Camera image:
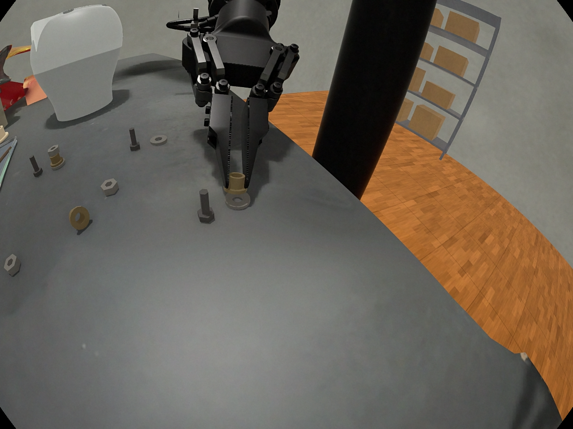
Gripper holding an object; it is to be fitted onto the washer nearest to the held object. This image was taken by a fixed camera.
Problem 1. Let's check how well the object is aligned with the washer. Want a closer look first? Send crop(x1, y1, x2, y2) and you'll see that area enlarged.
crop(200, 130, 300, 230)
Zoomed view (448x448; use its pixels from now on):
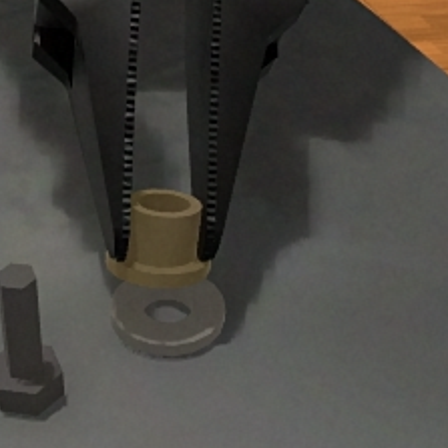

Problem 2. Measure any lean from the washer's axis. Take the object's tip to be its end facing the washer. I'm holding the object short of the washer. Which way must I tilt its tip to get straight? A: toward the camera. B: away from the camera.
B

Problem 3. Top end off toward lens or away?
away

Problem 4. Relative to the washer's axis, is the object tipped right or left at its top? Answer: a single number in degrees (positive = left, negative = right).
-3

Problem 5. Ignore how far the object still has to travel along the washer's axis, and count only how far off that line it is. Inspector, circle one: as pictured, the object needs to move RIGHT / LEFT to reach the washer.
Right

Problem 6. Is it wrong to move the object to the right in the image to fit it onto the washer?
No
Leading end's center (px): (157, 265)
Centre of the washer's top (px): (167, 305)
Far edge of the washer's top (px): (168, 267)
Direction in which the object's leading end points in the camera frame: [-0.18, 0.86, 0.48]
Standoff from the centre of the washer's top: 7.0 mm
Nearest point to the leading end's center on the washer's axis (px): (169, 266)
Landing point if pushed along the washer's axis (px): (156, 304)
